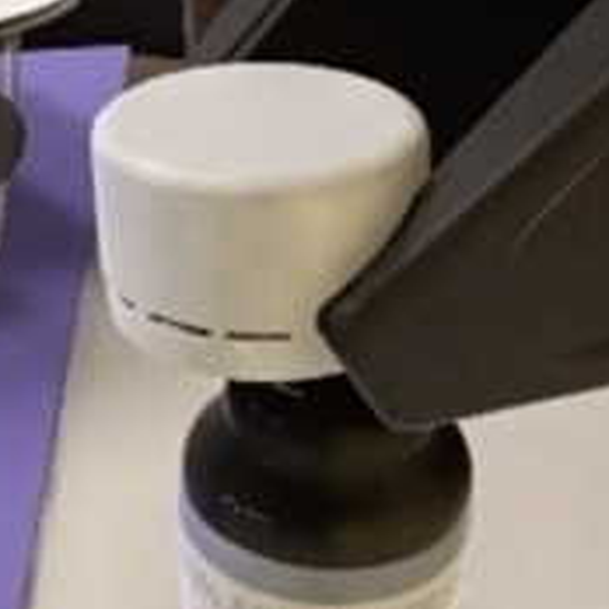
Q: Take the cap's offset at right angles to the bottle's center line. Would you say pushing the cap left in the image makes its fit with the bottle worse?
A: Yes
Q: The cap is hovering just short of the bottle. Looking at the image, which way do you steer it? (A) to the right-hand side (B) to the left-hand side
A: A
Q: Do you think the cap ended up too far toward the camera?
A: Yes
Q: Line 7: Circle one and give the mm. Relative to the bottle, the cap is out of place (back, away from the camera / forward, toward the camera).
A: Forward, toward the camera, 4.0 mm
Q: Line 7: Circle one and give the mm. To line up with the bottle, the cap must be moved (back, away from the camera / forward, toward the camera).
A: Back, away from the camera, 4.0 mm
